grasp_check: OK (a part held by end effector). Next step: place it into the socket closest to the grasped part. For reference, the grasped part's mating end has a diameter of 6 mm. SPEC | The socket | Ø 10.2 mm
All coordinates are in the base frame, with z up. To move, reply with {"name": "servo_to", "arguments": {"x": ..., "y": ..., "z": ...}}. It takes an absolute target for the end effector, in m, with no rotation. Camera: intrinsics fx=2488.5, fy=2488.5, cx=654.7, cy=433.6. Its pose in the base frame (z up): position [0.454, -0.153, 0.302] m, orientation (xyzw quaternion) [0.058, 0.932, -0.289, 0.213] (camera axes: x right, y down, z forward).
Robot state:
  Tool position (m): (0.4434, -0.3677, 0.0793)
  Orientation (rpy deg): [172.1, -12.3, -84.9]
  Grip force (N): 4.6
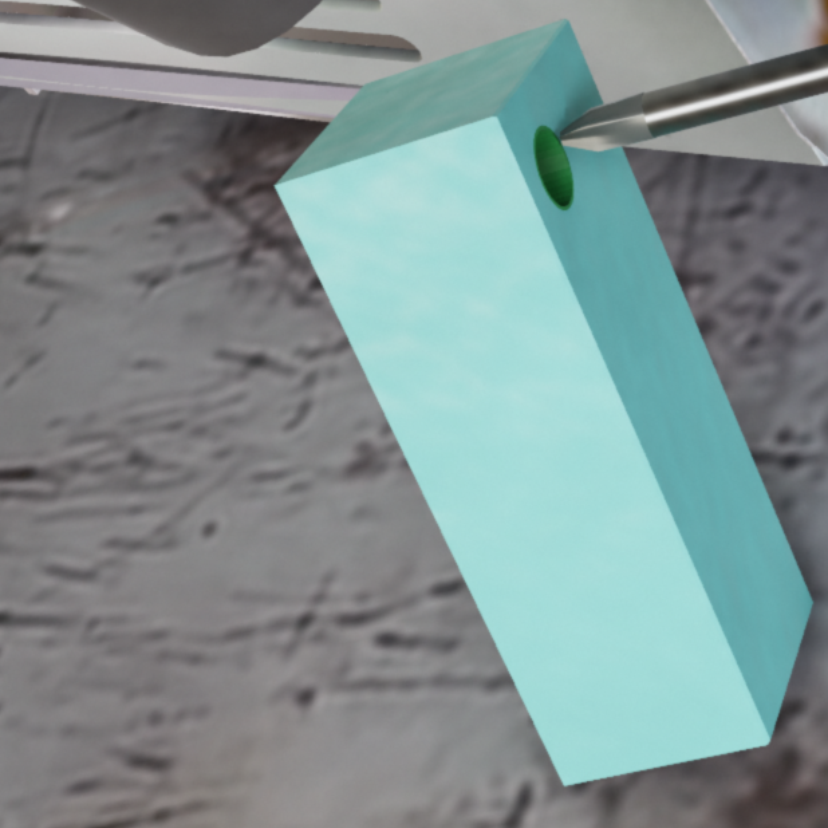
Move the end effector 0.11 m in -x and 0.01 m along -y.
{"name": "servo_to", "arguments": {"x": 0.3334, "y": -0.3777, "z": 0.0793}}

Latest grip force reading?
4.6 N
